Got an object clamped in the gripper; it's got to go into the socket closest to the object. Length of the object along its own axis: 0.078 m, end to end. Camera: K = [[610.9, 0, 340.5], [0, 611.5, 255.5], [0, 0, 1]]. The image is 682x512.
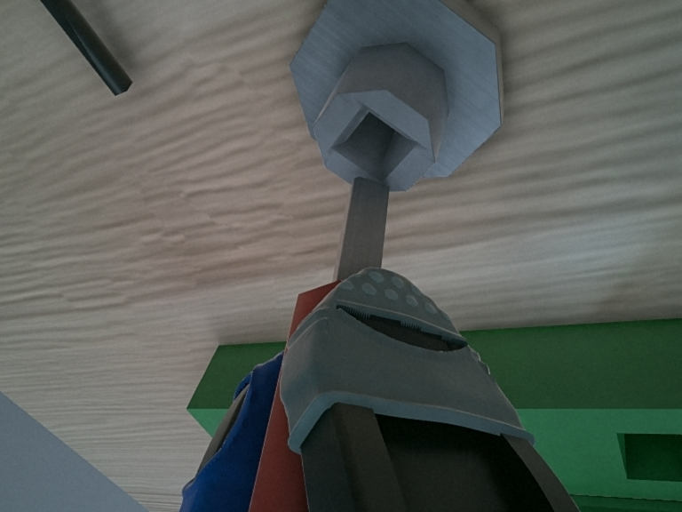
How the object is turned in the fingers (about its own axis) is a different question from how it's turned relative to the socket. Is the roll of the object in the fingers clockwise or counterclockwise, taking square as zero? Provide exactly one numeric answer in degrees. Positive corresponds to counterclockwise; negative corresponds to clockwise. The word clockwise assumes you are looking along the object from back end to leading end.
18.6
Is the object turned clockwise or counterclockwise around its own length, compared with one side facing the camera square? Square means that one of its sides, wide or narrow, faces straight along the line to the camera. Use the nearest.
Clockwise
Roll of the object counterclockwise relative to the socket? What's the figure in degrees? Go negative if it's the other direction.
18.9
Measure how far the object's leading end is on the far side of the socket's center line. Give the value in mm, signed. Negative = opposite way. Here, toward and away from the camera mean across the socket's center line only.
9
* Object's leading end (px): [368, 189]
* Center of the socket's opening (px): [373, 145]
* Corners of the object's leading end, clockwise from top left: [355, 172], [389, 180], [380, 206], [347, 198]
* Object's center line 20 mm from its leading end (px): [358, 258]
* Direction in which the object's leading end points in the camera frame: [0.12, -0.71, 0.69]
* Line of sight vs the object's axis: 39.5 degrees
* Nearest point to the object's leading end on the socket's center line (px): [369, 154]
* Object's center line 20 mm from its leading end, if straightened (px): [343, 254]
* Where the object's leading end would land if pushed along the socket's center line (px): [371, 180]
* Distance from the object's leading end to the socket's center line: 9 mm
